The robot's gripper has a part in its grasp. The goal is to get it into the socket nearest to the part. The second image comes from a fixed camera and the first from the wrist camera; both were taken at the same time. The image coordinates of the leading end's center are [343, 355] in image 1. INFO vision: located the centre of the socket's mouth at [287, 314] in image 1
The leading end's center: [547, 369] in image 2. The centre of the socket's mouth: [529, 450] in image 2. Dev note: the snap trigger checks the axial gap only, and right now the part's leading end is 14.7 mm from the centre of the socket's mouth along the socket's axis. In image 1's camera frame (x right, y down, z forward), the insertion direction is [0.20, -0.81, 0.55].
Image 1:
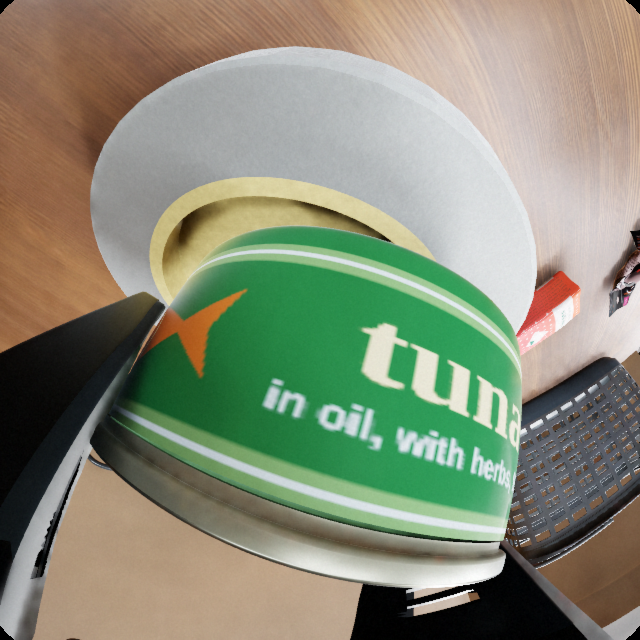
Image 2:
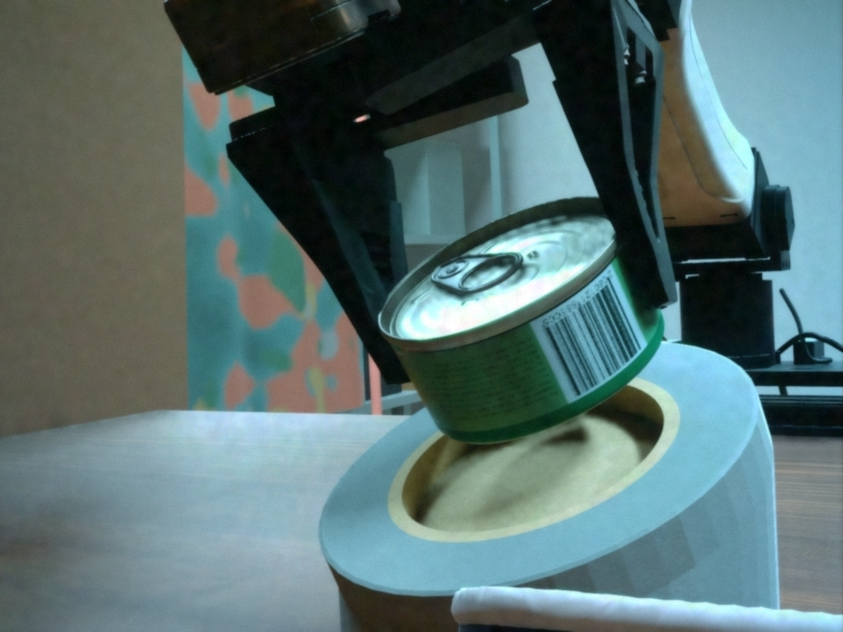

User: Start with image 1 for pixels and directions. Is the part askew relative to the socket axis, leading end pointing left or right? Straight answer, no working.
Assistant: right
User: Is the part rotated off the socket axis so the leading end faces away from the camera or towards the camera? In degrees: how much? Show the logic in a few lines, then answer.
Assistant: If it were straight, the part would be seen about 62° from end-on
It's seen about 63° from end-on
Its tail end leans 63 - 62 = 1° away from the camera, so its leading end points towards the camera
So: 1° towards
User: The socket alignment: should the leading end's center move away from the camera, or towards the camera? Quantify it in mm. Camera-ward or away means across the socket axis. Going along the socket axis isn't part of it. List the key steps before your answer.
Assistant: Image 1: leading end at [343, 355], socket at [287, 314]
Image 2: leading end at [547, 369], socket at [529, 450]
Let g be the gap along the axis, d the offset away from image 1's camera, and s the offset to the right in image 1
s ≈ 15.9 mm
In image 1 it looks 4.8 mm out along the axis: 0.84 g + 0.53 d - 0.06 s = 4.8
In image 2 it looks 19.9 mm out along the axis: 0.9 g - 0.43 d + 0.08 s = 19.9
Solving: g = 14.7 mm, d = -12.5 mm
So: 12.5 mm away
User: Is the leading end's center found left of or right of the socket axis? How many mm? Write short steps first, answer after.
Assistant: Leading end at [343, 355], socket at [287, 314]
Gap along the axis ≈ 14.7 mm
Pushed straight in, it lands at [352, 303]
Its miss has a component of 60.9 px right
Scale that way ≈ 3.82 px/mm
Offset = 60.9 / 3.82 = 15.9 mm
So: 15.9 mm right
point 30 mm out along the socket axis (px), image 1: [255, 416]
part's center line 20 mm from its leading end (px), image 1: [315, 441]
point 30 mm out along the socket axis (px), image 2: [493, 357]
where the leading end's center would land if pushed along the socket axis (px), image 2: [563, 413]
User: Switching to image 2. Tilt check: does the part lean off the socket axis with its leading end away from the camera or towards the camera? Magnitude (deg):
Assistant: 3° away
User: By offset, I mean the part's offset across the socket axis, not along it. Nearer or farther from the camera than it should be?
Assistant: farther
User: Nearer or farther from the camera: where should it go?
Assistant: nearer
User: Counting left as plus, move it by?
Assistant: 13.0 mm
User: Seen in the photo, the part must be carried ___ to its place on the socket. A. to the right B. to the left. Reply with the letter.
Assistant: B
